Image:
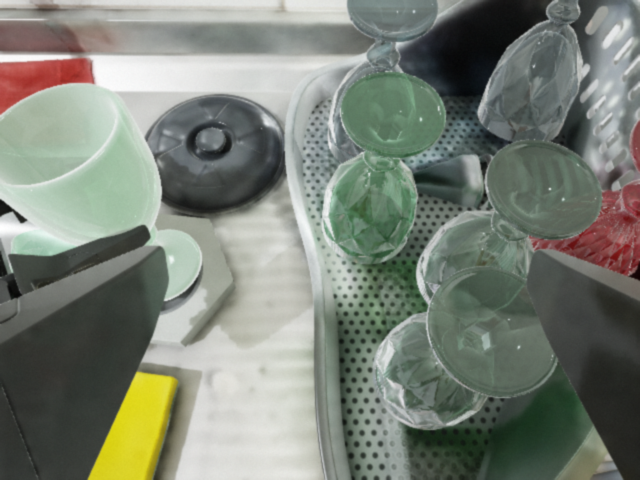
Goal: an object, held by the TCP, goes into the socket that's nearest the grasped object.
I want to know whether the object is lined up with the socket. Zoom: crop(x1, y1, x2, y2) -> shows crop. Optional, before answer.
crop(0, 80, 310, 390)
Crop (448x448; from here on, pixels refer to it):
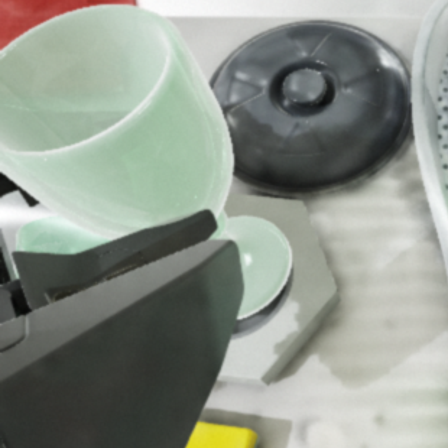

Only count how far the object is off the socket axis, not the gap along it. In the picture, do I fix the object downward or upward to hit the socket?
Fix it downward in the picture.

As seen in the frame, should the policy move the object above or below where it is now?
Below

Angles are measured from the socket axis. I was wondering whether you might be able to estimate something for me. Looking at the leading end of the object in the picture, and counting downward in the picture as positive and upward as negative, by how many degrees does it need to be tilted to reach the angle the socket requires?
-7°

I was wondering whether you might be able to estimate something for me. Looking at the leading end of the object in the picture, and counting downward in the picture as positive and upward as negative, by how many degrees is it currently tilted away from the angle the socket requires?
+7°

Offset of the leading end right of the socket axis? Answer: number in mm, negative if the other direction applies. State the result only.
6.0

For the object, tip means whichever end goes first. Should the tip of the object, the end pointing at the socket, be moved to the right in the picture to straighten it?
No

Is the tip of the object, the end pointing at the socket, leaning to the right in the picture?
Yes
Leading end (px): (236, 269)
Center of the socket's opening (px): (228, 278)
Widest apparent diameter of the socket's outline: 125 px
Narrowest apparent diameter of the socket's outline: 106 px
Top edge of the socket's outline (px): (236, 224)
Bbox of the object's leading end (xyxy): [180, 221, 291, 321]
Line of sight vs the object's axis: 38 degrees
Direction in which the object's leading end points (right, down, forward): [0.11, 0.52, 0.84]
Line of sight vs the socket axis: 28 degrees
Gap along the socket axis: 6.6 mm
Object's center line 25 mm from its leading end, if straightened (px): (222, 251)
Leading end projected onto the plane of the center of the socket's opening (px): (239, 273)
